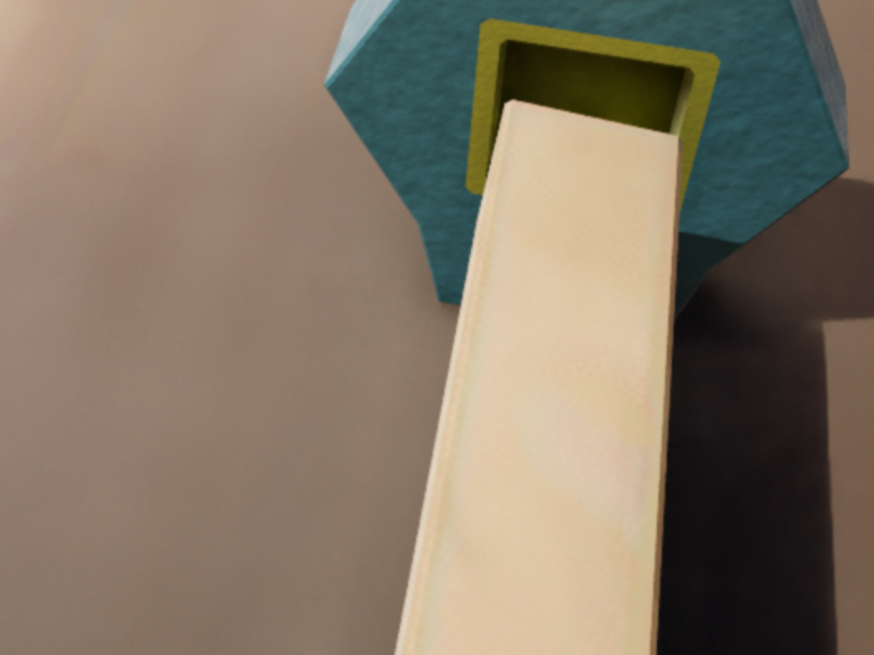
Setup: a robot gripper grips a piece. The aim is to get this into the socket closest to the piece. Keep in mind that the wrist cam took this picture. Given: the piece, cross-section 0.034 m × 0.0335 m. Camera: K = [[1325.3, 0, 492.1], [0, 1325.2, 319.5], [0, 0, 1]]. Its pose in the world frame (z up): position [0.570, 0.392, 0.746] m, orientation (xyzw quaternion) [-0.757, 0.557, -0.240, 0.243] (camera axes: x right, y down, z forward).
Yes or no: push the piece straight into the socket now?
No. Roll the piece 5° counterclockwise, as seen from its back end. Then slide it straight in.
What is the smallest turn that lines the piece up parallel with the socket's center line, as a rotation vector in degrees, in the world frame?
[0, 0, -1]
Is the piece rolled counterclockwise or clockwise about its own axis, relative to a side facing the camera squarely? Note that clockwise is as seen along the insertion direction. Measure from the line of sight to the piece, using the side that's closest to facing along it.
Clockwise
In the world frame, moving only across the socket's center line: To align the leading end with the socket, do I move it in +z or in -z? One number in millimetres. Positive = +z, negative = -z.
-0.3
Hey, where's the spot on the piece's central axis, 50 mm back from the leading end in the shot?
[550, 385]
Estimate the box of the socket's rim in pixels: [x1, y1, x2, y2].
[485, 38, 696, 209]
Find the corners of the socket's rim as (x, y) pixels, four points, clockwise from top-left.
[500, 38], [696, 68], [660, 209], [485, 181]
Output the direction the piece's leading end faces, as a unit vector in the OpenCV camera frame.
[0.13, -0.76, 0.64]
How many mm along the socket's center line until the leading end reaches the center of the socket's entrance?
15.5 mm
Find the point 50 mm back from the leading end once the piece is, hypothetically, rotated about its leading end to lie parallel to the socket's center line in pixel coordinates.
[545, 383]
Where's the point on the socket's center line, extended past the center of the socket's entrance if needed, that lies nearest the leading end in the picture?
[577, 181]
